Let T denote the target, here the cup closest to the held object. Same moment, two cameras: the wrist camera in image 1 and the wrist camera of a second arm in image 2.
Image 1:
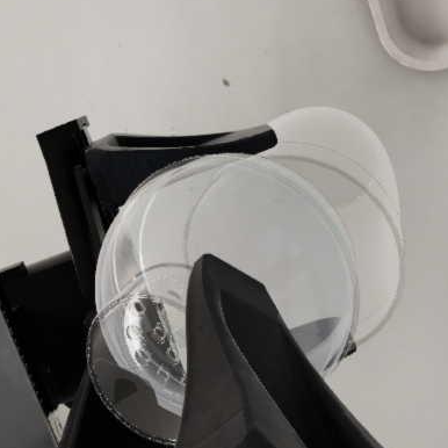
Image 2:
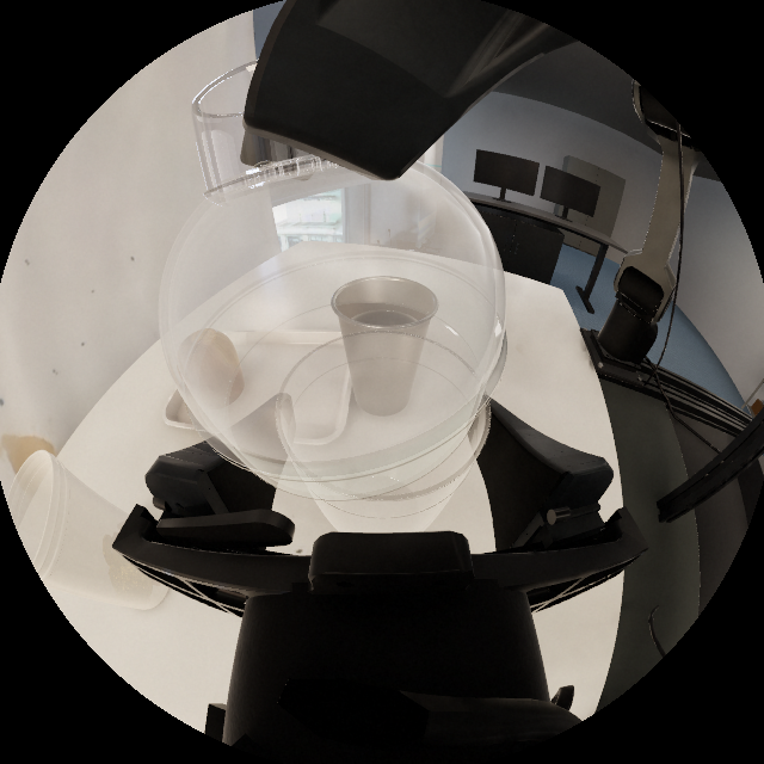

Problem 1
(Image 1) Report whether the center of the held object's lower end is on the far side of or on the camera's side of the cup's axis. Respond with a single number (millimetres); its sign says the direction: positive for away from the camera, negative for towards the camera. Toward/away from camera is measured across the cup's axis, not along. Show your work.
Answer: Image 1: leading end at (238, 262), cup at (286, 259)
Image 2: leading end at (345, 369), cup at (383, 394)
Let g be the gap along the axis, d the offset away from image 1's camera, and s the offset to the right in image 1
s ≈ -15.6 mm
In image 1 it looks 7.1 mm out along the axis: 0.44 g + 0.9 d + 0.07 s = 7.1
In image 2 it looks 7.2 mm out along the axis: 0.66 g - 0.48 d + 0.58 s = 7.2
Solving: g = 23.0 mm, d = -2.2 mm
So: -2.2
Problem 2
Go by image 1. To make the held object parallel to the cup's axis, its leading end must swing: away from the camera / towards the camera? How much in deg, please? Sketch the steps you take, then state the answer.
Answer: Leading end at (238, 262)
50 mm back along its center line: (191, 323)
If it were straight, that would be at (199, 335)
The difference has a component of 7.0 px towards the camera
At about 2.95 px/mm, that's 7.0 / 2.95 = 2.4 mm
Its rear end leans asin(2.4 / 50) = 3° that way, so its leading end points away from the camera
So: 3° towards
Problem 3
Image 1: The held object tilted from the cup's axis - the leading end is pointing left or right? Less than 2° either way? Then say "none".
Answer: Right
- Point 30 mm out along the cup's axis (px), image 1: (273, 295)
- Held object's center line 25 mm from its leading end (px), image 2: (330, 298)
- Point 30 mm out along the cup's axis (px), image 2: (385, 331)
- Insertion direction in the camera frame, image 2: [-0.02, 0.69, 0.72]
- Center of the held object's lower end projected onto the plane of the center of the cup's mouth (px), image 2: (351, 415)
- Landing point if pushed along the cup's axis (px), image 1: (251, 237)
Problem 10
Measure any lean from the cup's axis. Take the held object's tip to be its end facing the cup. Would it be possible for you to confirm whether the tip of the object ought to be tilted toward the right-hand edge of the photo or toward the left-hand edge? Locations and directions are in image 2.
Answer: It ought to be tilted toward the left-hand edge.
